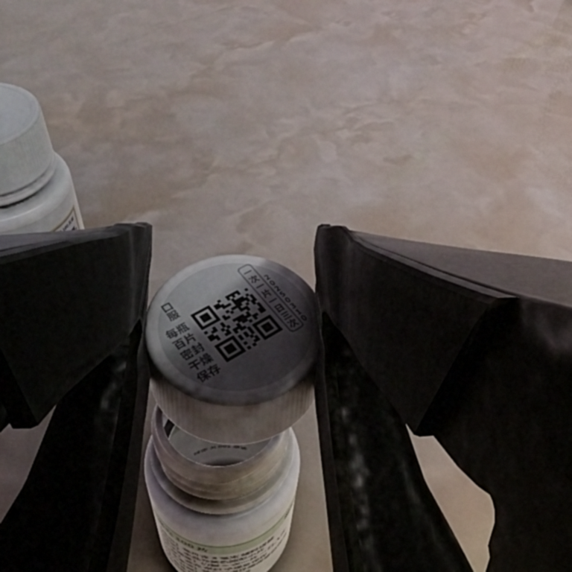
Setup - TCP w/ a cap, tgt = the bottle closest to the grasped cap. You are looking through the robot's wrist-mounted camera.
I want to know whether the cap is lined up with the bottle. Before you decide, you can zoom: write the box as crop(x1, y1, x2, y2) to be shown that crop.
crop(100, 292, 380, 572)
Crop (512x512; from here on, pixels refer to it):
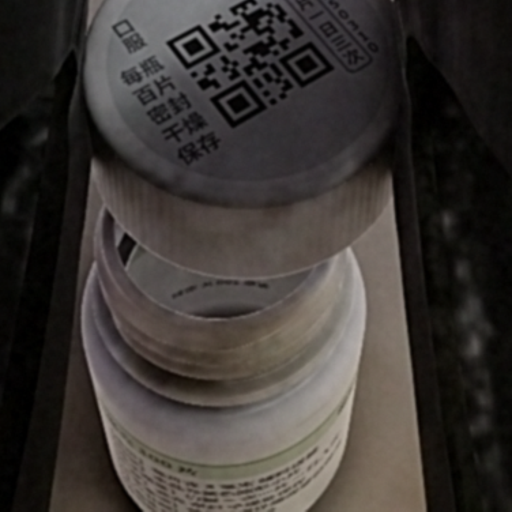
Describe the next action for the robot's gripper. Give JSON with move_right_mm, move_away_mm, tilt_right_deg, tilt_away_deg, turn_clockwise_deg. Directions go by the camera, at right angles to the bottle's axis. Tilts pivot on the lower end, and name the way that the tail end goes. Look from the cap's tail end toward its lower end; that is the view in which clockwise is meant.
{"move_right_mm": -2.5, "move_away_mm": -0.1, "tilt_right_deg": 0, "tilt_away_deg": 4, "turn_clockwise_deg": 0}
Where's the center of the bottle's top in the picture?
[222, 219]
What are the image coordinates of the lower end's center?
[249, 132]
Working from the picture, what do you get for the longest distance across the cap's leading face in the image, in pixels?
316
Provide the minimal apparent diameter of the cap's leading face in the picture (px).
273
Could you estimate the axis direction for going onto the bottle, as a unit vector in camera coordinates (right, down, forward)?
[-0.06, 0.67, 0.74]
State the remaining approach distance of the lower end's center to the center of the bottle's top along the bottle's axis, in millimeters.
13.5 mm
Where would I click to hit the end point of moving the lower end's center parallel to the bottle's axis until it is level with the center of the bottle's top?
[250, 217]
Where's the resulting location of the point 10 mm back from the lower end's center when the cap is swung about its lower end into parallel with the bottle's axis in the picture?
[249, 57]
